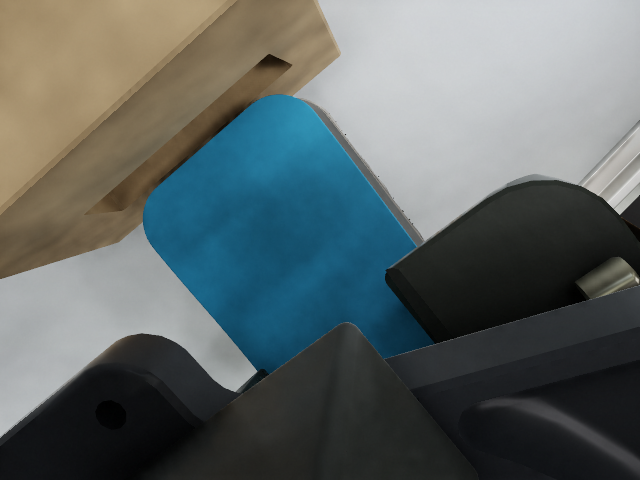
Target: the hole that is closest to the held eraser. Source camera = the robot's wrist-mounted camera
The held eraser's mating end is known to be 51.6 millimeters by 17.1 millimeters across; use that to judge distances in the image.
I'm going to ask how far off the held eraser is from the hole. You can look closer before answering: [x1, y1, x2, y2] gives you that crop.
[10, 0, 380, 370]
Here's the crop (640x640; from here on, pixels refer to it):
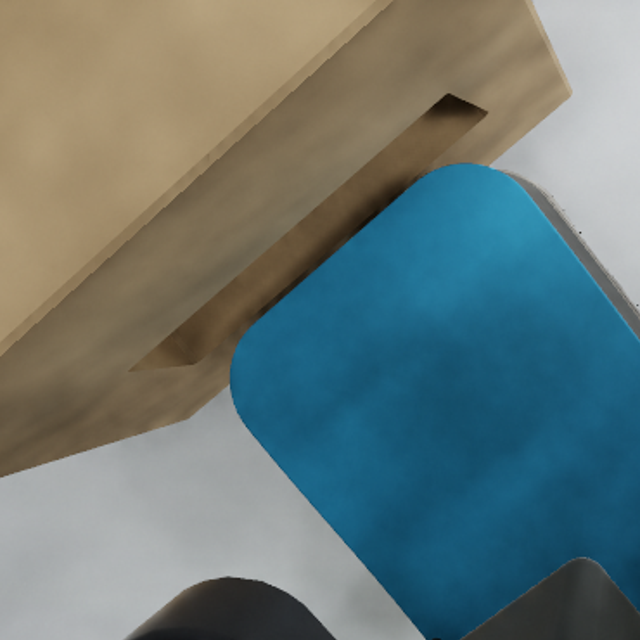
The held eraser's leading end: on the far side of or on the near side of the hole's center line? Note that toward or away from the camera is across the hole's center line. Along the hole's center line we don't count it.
Far side
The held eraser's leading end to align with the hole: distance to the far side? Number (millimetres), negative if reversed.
-7
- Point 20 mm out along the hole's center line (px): (407, 363)
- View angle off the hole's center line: 76°
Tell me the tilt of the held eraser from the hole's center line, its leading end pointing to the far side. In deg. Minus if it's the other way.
+1
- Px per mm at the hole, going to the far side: 1.9
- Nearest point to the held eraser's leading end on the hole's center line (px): (323, 256)
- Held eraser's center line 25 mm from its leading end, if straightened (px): (463, 395)
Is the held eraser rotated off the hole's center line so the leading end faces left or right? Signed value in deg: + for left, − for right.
0
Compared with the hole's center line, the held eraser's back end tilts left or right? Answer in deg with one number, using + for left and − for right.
0
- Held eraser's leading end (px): (350, 251)
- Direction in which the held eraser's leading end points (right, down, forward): [-0.62, -0.78, -0.03]
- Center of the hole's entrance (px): (311, 240)
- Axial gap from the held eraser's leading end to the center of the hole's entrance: 3 mm
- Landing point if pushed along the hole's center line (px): (338, 236)
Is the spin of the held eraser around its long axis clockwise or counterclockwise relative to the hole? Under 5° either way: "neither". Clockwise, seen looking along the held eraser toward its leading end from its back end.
neither
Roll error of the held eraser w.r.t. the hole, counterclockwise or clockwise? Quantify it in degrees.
1° counterclockwise
